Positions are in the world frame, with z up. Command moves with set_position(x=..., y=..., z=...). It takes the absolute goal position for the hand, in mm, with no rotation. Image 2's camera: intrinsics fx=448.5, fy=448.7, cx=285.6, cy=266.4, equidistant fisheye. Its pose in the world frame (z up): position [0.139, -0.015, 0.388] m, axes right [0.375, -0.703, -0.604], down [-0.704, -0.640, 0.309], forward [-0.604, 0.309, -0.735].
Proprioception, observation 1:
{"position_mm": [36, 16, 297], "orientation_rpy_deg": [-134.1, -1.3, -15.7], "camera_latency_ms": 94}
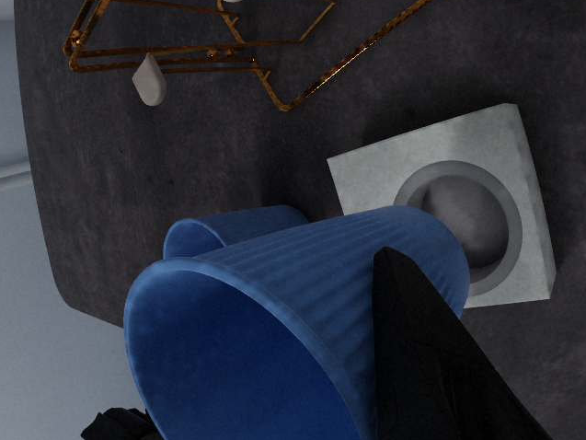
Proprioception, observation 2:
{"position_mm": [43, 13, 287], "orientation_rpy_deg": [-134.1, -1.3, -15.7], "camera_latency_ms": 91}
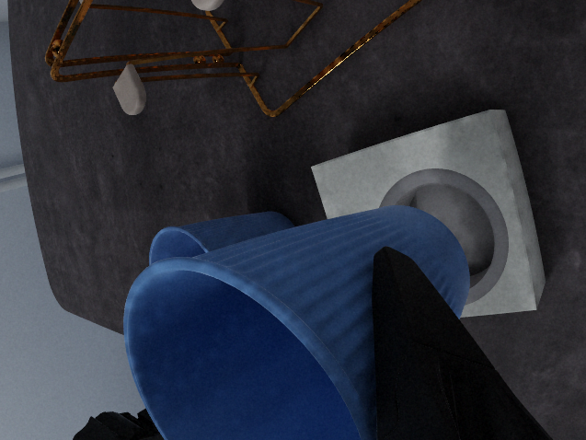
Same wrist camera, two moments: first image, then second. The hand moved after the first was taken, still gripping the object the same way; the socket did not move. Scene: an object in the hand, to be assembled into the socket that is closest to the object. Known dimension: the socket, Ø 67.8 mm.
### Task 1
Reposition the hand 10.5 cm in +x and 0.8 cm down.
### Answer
set_position(x=148, y=13, z=279)

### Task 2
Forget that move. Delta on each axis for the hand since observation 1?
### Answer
[7, -3, -10]

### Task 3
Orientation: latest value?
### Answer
[-134.1, -1.3, -15.7]

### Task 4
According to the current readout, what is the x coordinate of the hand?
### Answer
43 mm

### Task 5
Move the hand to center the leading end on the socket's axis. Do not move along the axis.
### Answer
set_position(x=30, y=17, z=287)
